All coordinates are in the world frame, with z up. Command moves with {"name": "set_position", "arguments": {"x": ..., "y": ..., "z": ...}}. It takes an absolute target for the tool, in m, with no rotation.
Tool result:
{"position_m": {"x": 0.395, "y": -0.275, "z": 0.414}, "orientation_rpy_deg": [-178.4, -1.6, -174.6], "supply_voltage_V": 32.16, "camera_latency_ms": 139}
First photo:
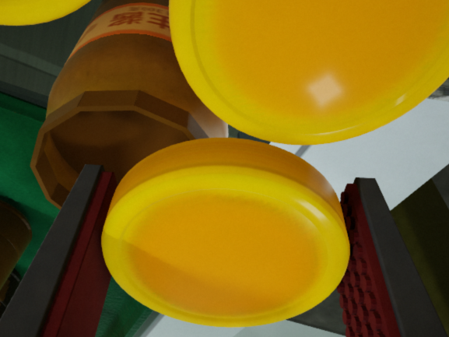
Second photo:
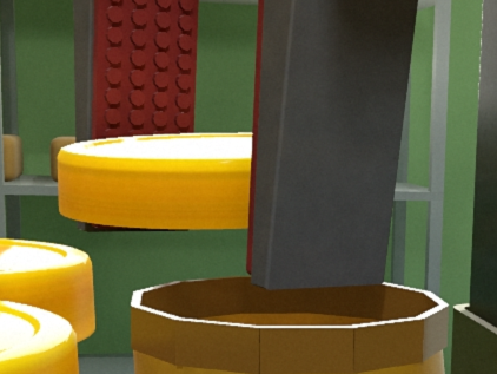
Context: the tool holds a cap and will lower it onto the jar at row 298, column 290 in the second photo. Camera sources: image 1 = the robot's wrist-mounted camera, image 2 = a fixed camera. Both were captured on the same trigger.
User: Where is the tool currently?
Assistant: {"x": 0.395, "y": -0.275, "z": 0.414}

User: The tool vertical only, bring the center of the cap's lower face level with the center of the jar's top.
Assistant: {"name": "set_position", "arguments": {"x": 0.395, "y": -0.275, "z": 0.401}}
